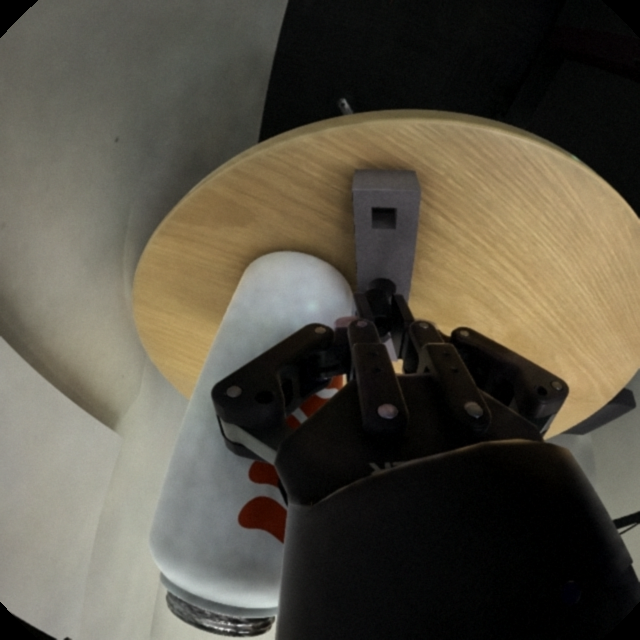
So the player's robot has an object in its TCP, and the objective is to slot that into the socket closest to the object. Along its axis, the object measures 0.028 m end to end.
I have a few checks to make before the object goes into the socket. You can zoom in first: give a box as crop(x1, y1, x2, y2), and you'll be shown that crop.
crop(320, 250, 420, 350)
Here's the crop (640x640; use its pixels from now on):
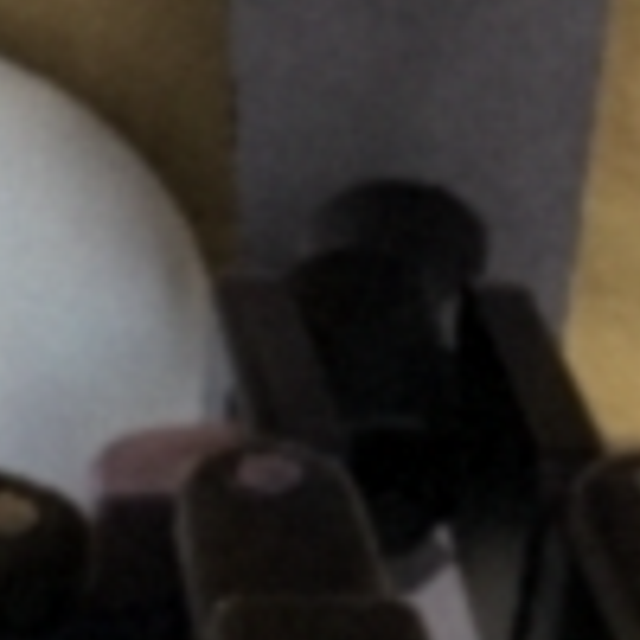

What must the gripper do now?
Tilt the object's tail end 7° to the left, pivoting on its leading end. Shift the object 4.1 mm to the right and 2.3 mm toward the viewer. Then guide it straight in.

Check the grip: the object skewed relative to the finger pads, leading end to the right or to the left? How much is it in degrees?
0°
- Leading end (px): [352, 301]
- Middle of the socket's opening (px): [396, 248]
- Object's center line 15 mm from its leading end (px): [367, 420]
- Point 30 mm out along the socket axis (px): [390, 494]
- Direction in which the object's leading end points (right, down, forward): [0.03, -0.77, 0.64]
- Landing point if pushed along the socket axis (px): [354, 263]
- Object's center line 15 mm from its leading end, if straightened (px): [347, 421]
